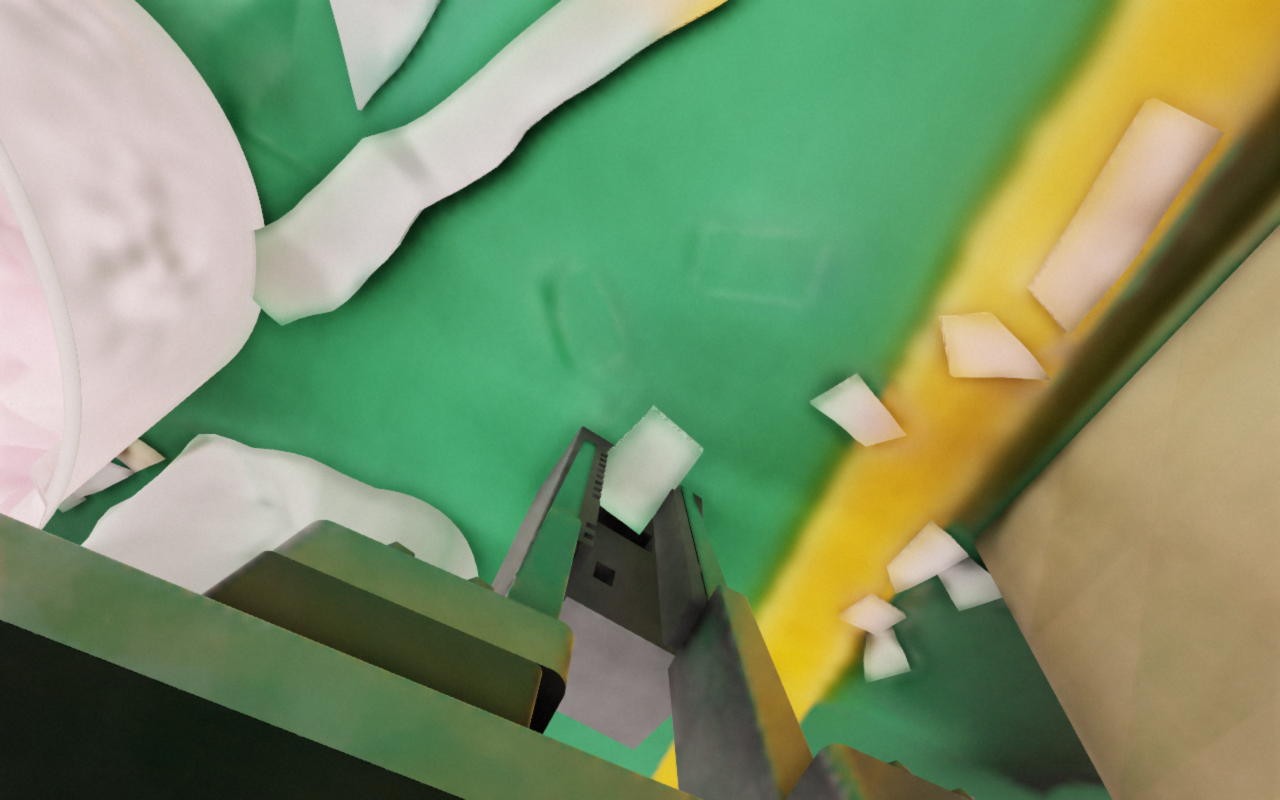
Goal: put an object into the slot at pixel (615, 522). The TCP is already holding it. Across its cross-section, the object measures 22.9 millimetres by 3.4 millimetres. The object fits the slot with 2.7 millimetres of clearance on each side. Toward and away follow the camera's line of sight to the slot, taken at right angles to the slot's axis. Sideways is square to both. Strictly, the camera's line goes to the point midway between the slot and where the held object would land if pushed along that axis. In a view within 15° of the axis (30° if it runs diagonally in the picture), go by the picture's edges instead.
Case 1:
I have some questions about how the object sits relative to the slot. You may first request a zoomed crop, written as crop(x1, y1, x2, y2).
crop(480, 380, 710, 610)
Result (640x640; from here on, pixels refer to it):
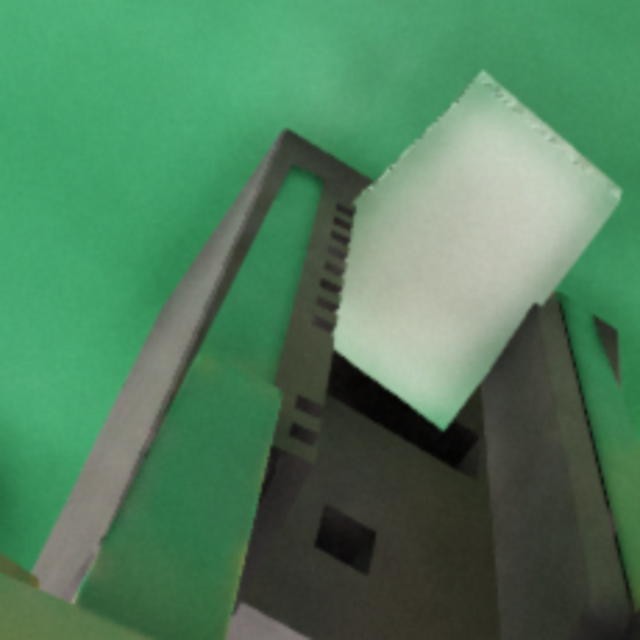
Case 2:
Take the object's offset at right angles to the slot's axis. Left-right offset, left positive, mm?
4 mm
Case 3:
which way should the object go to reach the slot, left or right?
right
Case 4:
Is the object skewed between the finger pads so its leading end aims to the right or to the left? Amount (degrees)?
left, 8.9°
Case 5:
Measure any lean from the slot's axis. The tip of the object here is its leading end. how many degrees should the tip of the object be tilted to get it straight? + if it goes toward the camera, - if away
+2.7°
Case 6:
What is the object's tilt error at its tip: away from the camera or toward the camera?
The tip is off by 2.7° away from the camera.
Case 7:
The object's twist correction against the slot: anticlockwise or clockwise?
The twist correction is anticlockwise.
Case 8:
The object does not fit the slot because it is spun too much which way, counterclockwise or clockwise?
clockwise
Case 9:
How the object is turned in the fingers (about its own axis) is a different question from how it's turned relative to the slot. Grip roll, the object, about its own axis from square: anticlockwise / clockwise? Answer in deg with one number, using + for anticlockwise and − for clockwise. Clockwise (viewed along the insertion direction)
-8.5
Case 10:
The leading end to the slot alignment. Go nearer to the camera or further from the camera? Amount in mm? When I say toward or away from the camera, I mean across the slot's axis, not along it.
further, 10 mm
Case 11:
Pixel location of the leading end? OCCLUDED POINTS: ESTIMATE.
(359, 358)
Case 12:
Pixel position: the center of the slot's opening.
(376, 397)
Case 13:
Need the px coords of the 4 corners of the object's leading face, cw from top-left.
(279, 285), (448, 415), (441, 433), (268, 300)
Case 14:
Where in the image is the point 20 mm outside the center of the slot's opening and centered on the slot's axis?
(472, 275)
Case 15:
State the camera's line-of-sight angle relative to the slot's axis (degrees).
55.7°
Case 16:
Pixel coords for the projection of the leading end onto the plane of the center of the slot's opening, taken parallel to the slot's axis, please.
(314, 417)
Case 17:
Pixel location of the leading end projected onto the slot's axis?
(420, 340)
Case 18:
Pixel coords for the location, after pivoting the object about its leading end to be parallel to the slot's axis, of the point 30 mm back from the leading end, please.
(519, 151)
